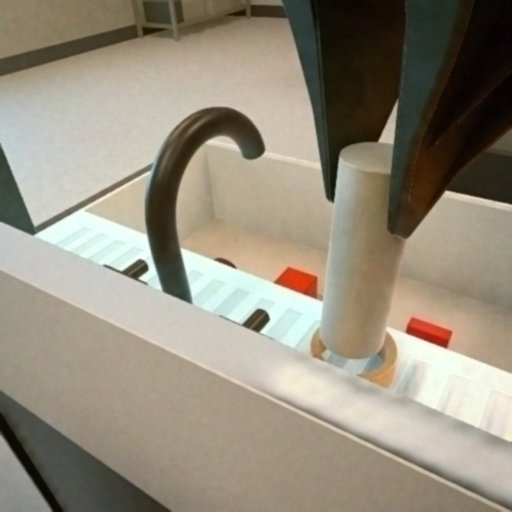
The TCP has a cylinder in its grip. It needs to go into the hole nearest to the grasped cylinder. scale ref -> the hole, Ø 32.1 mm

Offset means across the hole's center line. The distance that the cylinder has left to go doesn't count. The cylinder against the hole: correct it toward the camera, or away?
away
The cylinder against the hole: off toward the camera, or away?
toward the camera
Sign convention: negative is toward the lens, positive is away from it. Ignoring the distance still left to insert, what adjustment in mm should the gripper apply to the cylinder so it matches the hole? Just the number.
1.1
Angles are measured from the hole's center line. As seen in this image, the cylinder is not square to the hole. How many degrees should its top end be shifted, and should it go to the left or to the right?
3 degrees, to the left
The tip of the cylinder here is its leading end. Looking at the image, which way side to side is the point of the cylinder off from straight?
Left
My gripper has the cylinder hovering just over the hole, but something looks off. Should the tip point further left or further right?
Further right.
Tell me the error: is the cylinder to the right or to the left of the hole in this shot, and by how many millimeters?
To the left, 1.4 millimeters
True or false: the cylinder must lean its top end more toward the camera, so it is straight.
True
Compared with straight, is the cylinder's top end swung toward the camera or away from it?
The top end is swung away from the camera.
